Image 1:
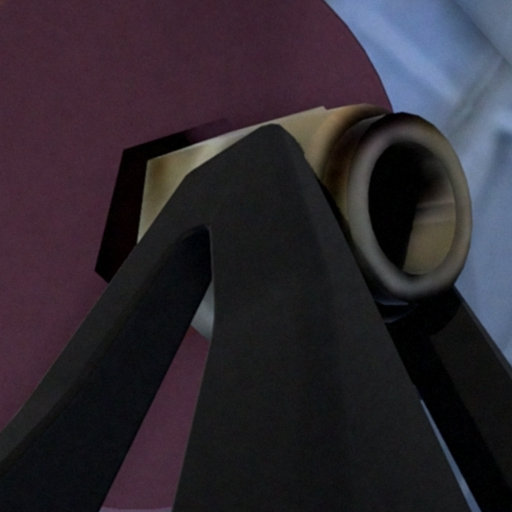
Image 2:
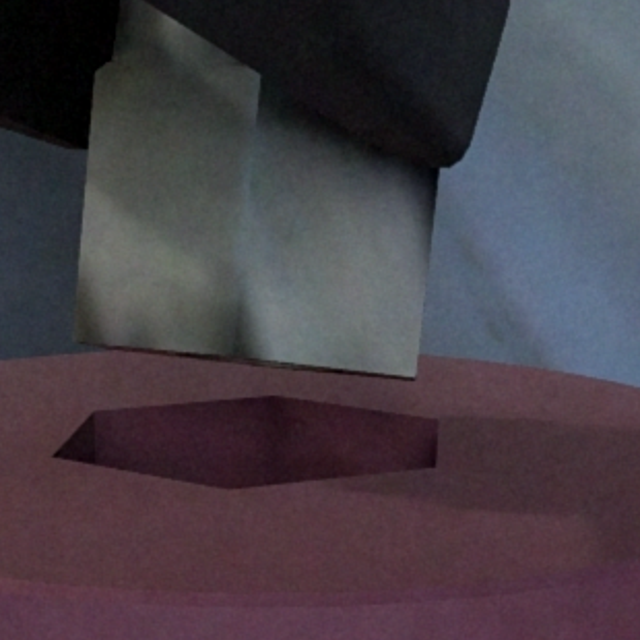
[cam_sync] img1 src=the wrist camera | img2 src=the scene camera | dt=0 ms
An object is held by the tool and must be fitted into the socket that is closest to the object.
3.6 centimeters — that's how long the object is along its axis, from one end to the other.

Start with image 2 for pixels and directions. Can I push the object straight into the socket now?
No. Swing the object's tail end 6° left and 11° closer to the camera, pivoting on its leading end. Then push it straight in.

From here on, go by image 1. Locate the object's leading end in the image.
(219, 233)

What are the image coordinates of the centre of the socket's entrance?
(200, 229)

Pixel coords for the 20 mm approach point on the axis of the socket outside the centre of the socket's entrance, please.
(276, 245)

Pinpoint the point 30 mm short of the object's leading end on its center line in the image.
(376, 212)

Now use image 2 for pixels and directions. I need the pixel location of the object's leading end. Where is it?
(251, 362)

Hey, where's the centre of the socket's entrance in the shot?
(254, 437)

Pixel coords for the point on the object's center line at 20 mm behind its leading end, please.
(278, 99)

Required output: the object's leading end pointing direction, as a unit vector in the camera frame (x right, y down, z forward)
[-0.10, 0.98, 0.17]

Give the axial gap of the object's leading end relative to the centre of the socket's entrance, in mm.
6.0 mm

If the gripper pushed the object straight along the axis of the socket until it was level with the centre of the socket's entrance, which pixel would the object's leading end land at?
(251, 437)

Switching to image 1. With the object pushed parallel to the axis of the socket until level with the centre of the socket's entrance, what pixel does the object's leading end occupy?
(199, 229)

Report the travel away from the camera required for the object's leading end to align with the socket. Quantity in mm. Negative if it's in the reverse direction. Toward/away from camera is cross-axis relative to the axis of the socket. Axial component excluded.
0.2

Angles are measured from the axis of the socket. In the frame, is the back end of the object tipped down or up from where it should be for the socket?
up
